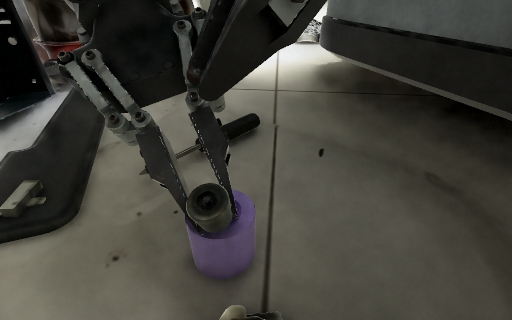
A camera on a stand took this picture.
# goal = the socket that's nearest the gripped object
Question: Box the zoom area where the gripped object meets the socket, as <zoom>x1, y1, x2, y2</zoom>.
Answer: <zoom>150, 160, 270, 280</zoom>
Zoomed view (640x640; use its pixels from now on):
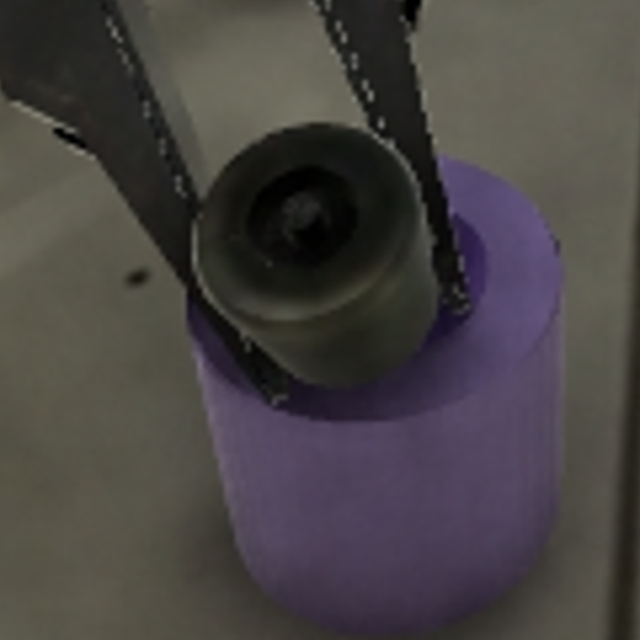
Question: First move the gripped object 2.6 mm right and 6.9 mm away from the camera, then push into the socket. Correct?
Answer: No. Tilt the gripped object's top 10 degrees right and 18 degrees away from the camera, pivoting on its lower end. Then make that move, and push it straight in.
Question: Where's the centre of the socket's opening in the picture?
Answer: [376, 272]
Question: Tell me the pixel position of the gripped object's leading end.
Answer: [353, 304]
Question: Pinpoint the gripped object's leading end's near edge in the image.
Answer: [368, 389]
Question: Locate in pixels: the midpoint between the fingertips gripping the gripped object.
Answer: [373, 357]
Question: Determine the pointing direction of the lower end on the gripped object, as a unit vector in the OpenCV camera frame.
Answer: [0.11, 0.58, 0.80]
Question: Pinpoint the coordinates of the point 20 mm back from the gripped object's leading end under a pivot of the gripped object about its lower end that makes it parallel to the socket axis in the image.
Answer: [335, 149]
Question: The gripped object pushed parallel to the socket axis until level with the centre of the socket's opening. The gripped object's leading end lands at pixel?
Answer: [356, 325]
